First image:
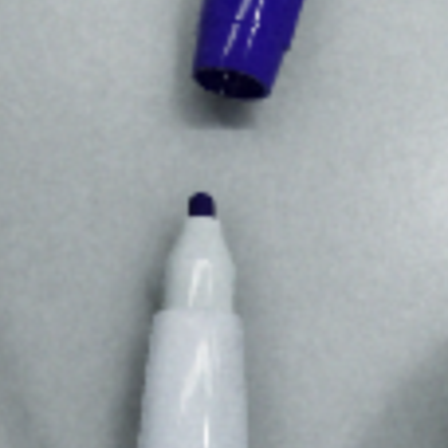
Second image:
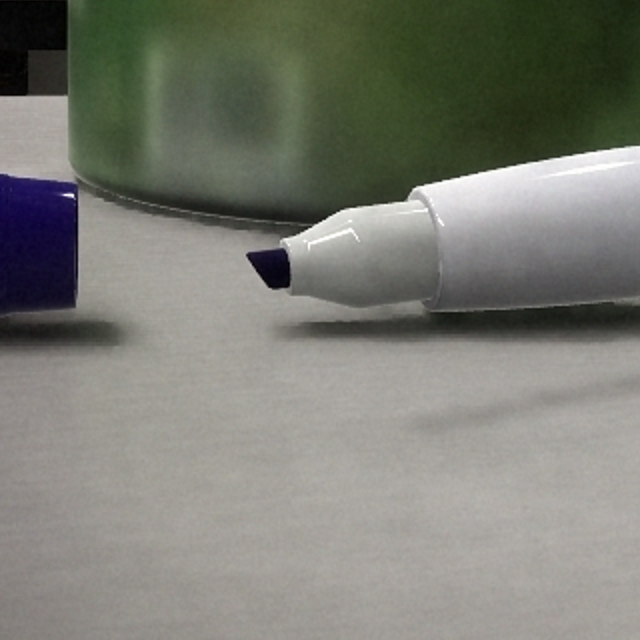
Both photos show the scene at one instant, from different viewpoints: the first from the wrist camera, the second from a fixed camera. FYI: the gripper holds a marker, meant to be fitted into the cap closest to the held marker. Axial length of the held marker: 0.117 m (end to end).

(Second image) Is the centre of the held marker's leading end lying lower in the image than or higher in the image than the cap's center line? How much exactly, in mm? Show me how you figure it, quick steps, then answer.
Leading end at [246, 265], cap at [76, 246]
Gap along the axis ≈ 19.5 mm
Pushed straight in, it lands at [76, 263]
Its miss has a component of 17.9 px down in the image
Scale that way ≈ 8.68 px/mm
Offset = 17.9 / 8.68 = 2.1 mm
So: lower, 2.1 mm
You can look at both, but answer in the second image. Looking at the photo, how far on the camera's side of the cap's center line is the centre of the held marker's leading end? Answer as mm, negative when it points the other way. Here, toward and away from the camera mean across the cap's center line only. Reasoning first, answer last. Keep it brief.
The second image: leading end at [246, 265], cap at [76, 246]
The first image: leading end at [201, 194], cap at [230, 84]
Let g be the gap along the axis, d the offset away from the second image's camera, and s the offset downward in the second image
s ≈ 2.1 mm
In the second image it looks 19.5 mm out along the axis: 1.0 g + 0.03 d = 19.5
In the first image it looks -0.2 mm across the axis (right is positive): 0.97 d - 0.23 s = -0.2
Solving: g = 19.5 mm, d = 0.3 mm
So: -0.3
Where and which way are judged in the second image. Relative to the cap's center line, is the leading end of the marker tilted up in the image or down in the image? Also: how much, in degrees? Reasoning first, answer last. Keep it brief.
Leading end at [246, 265]
30 mm back along its center line: [488, 234]
If it were straight, that would be at [501, 267]
The difference has a component of 32.9 px up in the image
At about 8.35 px/mm, that's 32.9 / 8.35 = 3.9 mm
Its rear end leans asin(3.9 / 30) = 7° that way, so its leading end points down in the image
So: down, 7 degrees
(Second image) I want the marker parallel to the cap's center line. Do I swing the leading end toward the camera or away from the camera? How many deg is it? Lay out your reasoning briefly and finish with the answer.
If it were straight, the marker would be seen about 93° from end-on
It's seen about 103° from end-on
Its rear end leans 103 - 93 = 10° away from the camera, so its leading end points toward the camera
So: away, 10 degrees
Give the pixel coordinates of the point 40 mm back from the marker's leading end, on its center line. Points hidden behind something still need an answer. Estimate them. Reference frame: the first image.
[192, 421]
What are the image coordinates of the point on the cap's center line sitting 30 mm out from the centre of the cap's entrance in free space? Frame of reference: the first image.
[188, 250]
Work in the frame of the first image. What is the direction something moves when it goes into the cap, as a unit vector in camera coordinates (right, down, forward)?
[0.25, -0.97, 0.05]
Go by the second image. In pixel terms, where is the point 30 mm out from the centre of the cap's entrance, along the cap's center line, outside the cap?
[337, 248]
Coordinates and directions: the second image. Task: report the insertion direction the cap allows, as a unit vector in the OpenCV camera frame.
[-0.99, -0.01, -0.16]
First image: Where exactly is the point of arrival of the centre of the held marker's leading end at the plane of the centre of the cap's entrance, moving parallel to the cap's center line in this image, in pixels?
[228, 88]
